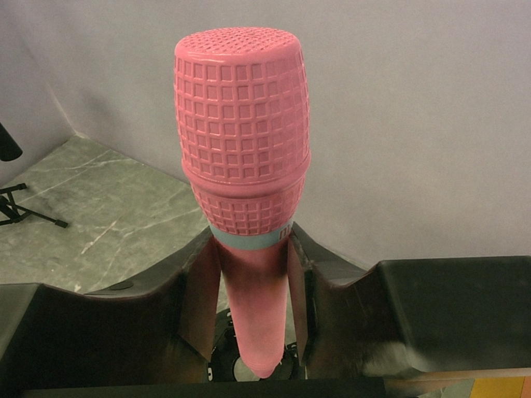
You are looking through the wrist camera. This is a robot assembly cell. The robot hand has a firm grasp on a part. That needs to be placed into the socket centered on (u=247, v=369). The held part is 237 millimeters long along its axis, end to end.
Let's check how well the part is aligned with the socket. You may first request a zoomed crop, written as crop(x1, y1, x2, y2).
crop(220, 268, 350, 398)
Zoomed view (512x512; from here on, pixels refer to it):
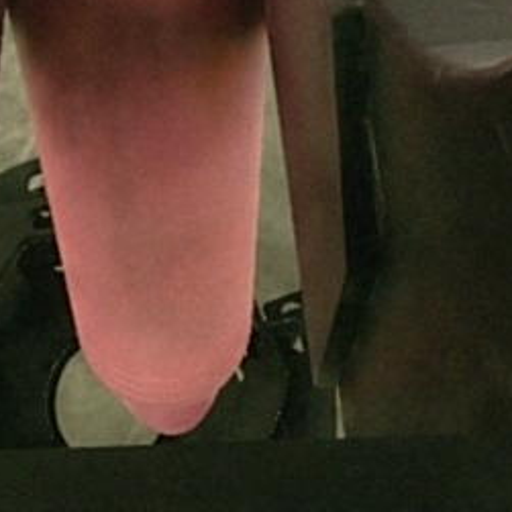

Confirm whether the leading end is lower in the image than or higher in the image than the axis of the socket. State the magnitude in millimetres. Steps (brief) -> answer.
Leading end at (170, 391), socket at (109, 398)
Gap along the axis ≈ 52.4 mm
Pushed straight in, it lands at (172, 421)
Its miss has a component of 22.5 px toward the bottom of the picture
Scale that way ≈ 4.78 px/mm
Offset = 22.5 / 4.78 = 4.7 mm
So: 4.7 mm lower

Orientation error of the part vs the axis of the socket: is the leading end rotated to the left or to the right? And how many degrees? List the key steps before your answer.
Leading end at (170, 391)
50 mm back along its center line: (161, 281)
If it were straight, that would be at (167, 351)
The difference has a component of 5.9 px to the left
At about 5.79 px/mm, that's 5.9 / 5.79 = 1.0 mm
Its tail end leans asin(1.0 / 50) = 1° that way, so its leading end points to the right
So: 1° right

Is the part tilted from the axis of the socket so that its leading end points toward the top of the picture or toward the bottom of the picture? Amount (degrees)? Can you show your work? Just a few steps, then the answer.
Leading end at (170, 391)
50 mm back along its center line: (161, 281)
If it were straight, that would be at (167, 351)
The difference has a component of 71.9 px toward the top of the picture
At about 6.42 px/mm, that's 71.9 / 6.42 = 11.2 mm
Its tail end leans asin(11.2 / 50) = 13° that way, so its leading end points toward the bottom of the picture
So: 13° down
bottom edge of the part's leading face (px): (169, 437)
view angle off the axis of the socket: 7°
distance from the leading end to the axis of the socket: 16.3 mm
